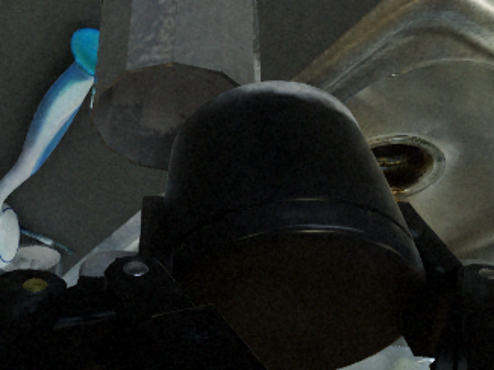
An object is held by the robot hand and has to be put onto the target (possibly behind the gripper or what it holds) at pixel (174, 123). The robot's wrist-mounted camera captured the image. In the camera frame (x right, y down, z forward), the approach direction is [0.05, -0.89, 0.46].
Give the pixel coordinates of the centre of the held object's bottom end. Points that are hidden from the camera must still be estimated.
[264, 156]
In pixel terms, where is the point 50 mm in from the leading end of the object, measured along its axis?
[284, 311]
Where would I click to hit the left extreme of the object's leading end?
[170, 160]
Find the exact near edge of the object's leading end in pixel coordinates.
[269, 78]
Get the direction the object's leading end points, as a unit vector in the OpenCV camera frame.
[0.01, -0.77, 0.64]
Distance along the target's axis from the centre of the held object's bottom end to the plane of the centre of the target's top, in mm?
14.2 mm
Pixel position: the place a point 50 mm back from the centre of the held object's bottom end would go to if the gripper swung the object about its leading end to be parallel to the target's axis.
[270, 332]
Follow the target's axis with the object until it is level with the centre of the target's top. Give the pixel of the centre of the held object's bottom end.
[262, 114]
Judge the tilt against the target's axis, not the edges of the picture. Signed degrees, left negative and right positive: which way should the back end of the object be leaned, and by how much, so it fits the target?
-3°
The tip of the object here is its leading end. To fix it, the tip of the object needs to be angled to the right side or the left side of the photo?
It needs to be angled to the right side.
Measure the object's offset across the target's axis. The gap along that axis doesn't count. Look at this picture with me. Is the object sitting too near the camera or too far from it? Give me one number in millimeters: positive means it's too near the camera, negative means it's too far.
+3.5 mm
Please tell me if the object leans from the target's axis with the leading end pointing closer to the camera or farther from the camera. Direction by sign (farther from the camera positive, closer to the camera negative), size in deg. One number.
12
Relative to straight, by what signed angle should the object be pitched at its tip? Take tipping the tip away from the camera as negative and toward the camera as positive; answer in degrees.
+12°
